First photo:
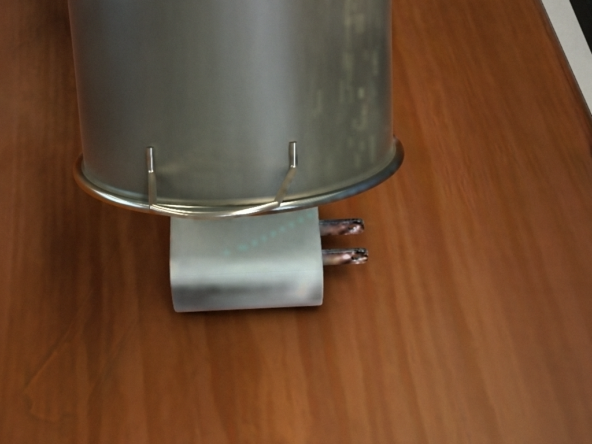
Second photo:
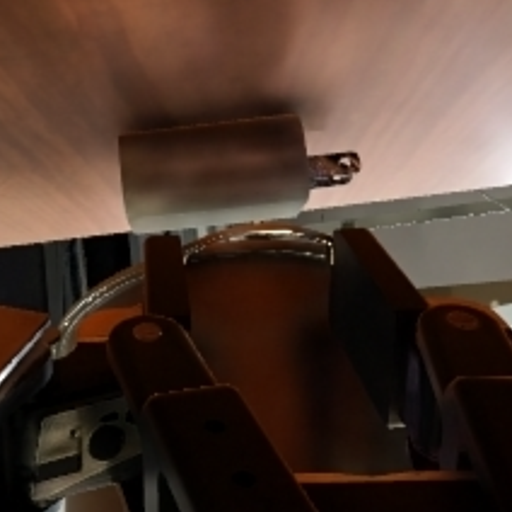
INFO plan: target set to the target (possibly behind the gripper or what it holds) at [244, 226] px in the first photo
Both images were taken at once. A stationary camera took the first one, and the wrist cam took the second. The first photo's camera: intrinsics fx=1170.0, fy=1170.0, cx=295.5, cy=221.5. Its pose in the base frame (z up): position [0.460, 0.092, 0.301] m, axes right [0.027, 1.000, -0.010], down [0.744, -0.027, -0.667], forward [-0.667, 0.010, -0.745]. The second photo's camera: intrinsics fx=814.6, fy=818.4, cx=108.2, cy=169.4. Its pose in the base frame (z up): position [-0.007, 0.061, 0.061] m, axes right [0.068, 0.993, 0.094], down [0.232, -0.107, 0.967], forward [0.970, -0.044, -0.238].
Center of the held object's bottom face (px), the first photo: (240, 160)
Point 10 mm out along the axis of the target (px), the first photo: (243, 204)
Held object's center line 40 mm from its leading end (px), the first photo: (232, 24)
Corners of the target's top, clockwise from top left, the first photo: (169, 195), (316, 188), (322, 259), (167, 266)
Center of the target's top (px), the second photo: (215, 218)
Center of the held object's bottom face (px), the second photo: (231, 347)
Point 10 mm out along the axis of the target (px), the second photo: (220, 255)
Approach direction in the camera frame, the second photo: [-0.09, -0.97, 0.24]
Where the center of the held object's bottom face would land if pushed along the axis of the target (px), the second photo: (215, 221)
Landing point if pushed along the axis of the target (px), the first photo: (245, 237)
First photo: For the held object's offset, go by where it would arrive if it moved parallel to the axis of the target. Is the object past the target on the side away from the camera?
No
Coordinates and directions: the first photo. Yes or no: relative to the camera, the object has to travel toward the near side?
No
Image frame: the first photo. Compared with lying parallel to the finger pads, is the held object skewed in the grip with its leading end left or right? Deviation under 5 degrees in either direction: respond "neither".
neither
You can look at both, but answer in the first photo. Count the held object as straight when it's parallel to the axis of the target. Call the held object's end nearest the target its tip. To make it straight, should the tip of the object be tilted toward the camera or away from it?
The tip should be tilted 28° away from the camera.
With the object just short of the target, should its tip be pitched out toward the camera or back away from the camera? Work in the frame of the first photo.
Back away from the camera
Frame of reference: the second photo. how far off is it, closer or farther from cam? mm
farther, 4.6 mm
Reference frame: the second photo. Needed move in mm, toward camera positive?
4.6 mm
